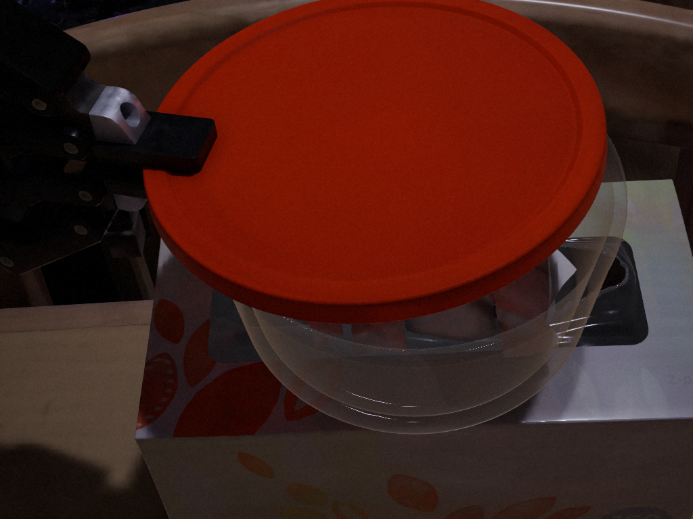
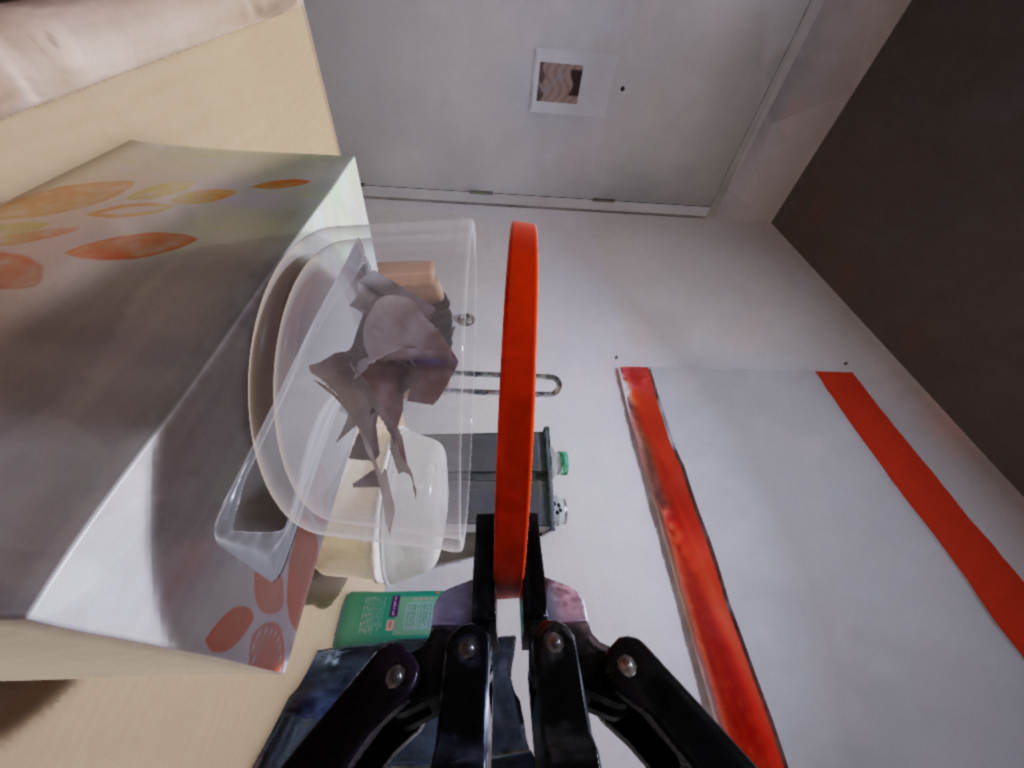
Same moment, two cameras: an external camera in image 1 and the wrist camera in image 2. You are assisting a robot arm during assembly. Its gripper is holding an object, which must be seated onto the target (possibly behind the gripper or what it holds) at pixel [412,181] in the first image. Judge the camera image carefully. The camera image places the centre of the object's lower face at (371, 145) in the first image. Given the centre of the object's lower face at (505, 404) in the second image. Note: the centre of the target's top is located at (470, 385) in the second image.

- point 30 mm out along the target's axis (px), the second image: (530, 387)
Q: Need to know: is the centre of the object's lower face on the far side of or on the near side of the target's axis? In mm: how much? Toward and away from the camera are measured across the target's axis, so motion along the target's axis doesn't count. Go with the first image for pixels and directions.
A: far side, 2.3 mm
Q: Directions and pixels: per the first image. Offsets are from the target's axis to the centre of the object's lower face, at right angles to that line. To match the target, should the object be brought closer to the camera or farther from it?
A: Closer
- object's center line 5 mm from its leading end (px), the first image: (370, 134)
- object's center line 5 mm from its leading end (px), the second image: (516, 405)
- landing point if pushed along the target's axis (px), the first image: (373, 178)
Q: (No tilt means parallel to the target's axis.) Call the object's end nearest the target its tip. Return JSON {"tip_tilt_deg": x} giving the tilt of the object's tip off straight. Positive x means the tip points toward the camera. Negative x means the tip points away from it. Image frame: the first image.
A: {"tip_tilt_deg": 3}
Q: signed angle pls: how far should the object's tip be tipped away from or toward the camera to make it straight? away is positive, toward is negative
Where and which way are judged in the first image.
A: +3°
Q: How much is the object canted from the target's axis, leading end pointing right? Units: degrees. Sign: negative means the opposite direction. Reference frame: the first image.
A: 4
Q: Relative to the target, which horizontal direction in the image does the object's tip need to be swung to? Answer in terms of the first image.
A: Left
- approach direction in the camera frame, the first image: [0.06, 0.62, 0.78]
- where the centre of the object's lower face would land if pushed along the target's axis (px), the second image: (469, 403)
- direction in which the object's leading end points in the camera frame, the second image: [-1.00, -0.04, 0.01]
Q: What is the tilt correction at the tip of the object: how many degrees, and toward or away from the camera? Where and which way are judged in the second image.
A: 5° toward the camera
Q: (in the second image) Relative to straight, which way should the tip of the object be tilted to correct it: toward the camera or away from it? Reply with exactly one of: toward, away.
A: toward
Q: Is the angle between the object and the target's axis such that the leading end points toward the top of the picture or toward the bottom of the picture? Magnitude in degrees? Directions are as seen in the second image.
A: up, 1 deg
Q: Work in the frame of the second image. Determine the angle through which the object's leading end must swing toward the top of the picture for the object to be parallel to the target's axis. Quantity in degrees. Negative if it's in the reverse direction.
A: -1
